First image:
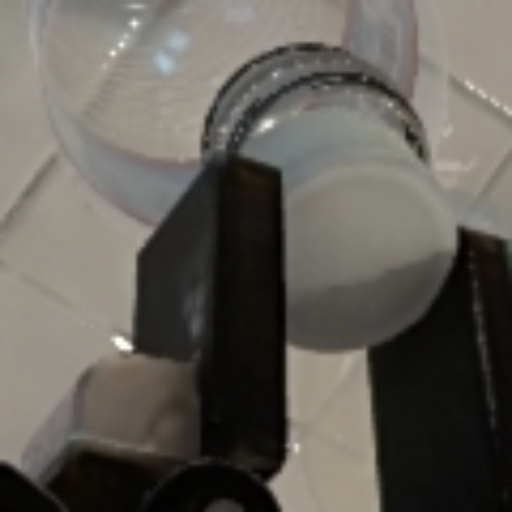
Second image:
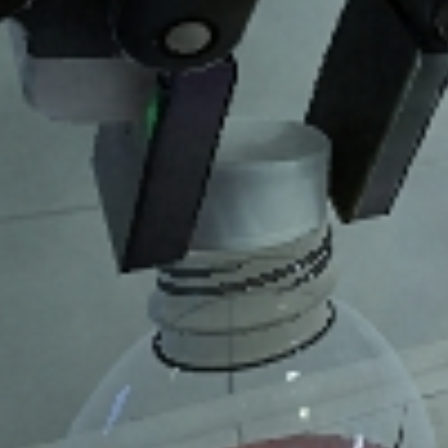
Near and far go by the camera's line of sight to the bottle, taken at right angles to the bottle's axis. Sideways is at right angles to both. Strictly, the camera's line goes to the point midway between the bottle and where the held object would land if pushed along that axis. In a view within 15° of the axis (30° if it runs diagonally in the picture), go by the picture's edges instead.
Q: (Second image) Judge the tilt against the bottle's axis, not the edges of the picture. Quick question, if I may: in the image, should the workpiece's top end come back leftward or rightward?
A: It should come back 4.0° leftward.

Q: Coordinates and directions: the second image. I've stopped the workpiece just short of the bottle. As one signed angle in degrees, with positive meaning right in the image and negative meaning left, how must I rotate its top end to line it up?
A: -4.0°

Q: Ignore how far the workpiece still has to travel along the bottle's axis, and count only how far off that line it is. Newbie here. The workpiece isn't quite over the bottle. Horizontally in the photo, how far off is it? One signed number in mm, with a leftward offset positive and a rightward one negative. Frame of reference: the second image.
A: +1.3 mm

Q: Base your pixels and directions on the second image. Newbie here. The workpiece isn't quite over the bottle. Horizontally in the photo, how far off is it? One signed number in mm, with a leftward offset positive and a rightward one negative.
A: +1.3 mm

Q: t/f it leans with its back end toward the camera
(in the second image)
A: true

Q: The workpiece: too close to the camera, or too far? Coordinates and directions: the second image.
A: Too close

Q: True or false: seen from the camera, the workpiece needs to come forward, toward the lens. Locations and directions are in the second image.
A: False
